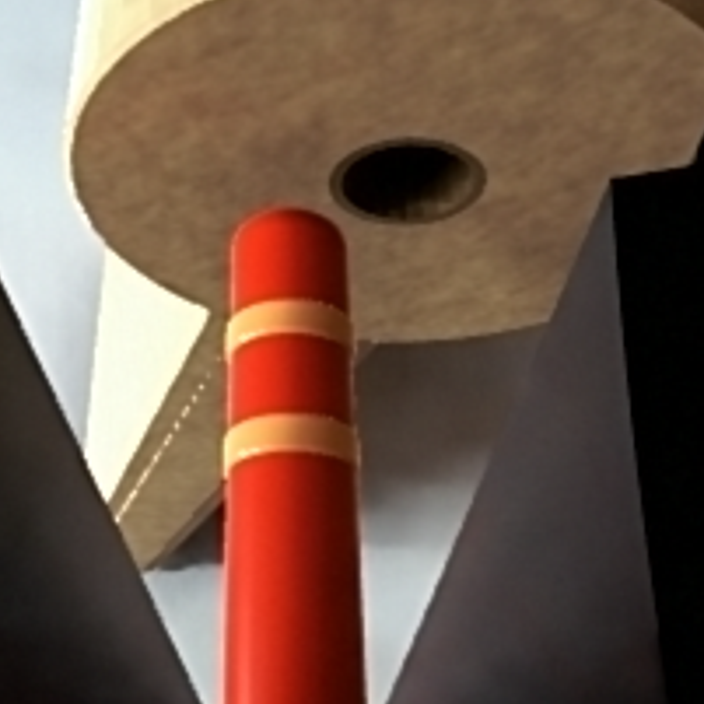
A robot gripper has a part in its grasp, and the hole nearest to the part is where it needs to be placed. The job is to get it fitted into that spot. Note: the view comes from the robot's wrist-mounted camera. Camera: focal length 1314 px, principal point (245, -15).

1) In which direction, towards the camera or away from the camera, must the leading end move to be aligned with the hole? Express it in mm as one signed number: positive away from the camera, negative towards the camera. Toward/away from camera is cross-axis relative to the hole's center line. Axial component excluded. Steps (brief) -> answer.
Leading end at (289, 228), hole at (407, 183)
Gap along the axis ≈ 5.7 mm
Pushed straight in, it lands at (289, 153)
Its miss has a component of 34.0 px towards the camera
Scale that way ≈ 8.48 px/mm
Offset = 34.0 / 8.48 = 4.0 mm
=> 4.0
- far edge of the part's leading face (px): (292, 257)
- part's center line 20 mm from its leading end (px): (293, 557)
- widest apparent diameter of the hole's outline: 134 px
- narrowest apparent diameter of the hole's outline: 74 px
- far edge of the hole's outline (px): (406, 219)
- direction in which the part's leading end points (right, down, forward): [0.01, -0.75, 0.66]
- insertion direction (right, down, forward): [0.02, -0.74, 0.67]
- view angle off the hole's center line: 57 degrees
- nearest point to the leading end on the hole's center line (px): (413, 258)
